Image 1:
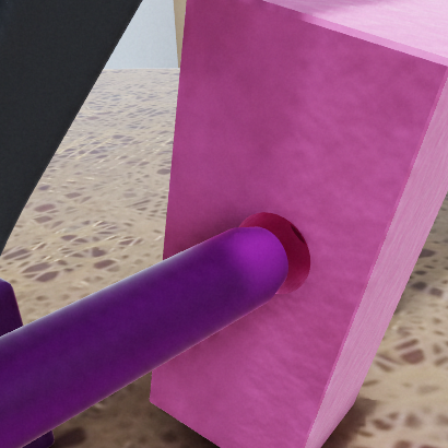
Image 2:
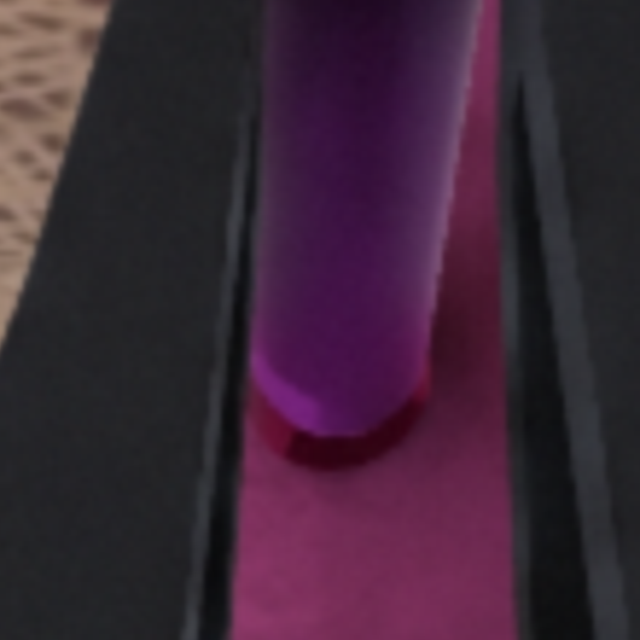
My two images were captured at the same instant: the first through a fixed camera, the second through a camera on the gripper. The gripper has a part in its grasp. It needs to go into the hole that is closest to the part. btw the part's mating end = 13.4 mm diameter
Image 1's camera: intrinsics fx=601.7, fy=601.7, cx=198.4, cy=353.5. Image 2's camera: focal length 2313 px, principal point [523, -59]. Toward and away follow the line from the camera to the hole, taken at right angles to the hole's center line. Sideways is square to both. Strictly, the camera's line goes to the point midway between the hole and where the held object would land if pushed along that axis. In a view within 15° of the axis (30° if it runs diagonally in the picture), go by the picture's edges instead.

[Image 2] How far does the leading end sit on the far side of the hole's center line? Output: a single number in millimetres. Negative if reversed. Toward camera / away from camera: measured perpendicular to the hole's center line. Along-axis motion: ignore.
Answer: -0.2
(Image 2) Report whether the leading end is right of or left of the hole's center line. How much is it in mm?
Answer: 0.3 mm right
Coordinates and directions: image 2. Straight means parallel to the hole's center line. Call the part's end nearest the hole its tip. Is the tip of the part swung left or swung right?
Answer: It's swung left.
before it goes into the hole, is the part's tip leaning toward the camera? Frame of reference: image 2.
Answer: no
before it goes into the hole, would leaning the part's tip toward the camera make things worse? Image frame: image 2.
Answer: no
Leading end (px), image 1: [262, 258]
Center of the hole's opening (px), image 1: [271, 254]
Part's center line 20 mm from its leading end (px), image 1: [173, 305]
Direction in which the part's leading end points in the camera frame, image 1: [0.72, -0.43, 0.54]
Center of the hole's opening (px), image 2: [336, 380]
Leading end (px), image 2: [336, 369]
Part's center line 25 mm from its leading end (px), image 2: [349, 220]
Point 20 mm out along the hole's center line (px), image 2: [295, 264]
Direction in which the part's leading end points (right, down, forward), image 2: [-0.10, 0.56, 0.82]
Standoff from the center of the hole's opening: 2.2 mm
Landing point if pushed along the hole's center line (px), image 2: [340, 381]
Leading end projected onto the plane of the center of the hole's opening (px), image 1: [269, 253]
